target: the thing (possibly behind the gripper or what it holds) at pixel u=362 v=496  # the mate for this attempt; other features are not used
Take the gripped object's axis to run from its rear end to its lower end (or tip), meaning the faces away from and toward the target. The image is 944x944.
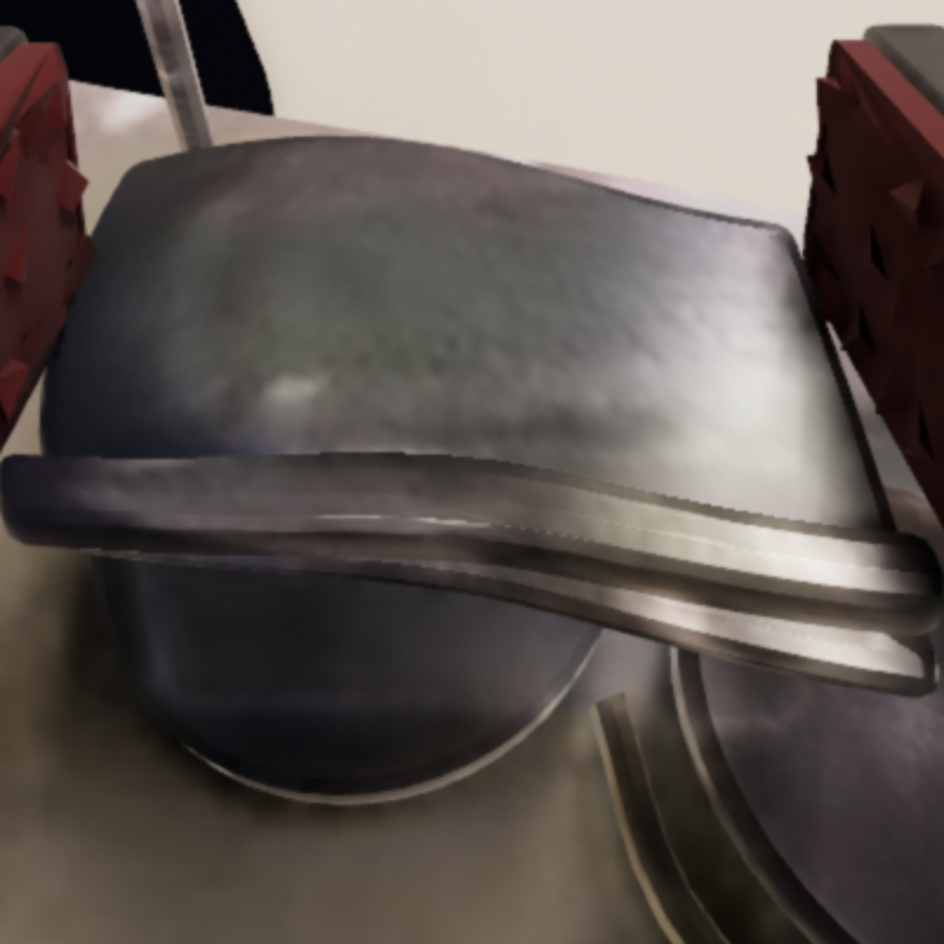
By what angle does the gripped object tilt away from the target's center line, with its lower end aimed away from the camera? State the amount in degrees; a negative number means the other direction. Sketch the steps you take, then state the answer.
Lower end at (464, 355)
10 mm back along its center line: (465, 244)
If it were straight, that would be at (465, 276)
The difference has a component of 34.1 px away from the camera
At about 16.31 px/mm, that's 34.1 / 16.31 = 2.1 mm
Its rear end leans asin(2.1 / 10) = 12° that way, so its lower end points towards the camera
So: -12

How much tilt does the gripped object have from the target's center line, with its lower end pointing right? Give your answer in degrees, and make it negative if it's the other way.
-2

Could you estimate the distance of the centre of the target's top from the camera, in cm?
9.7 cm

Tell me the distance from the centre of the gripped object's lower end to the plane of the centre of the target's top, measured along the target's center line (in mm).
26.1 mm

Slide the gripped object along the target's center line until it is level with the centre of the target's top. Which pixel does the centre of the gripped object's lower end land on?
(464, 497)
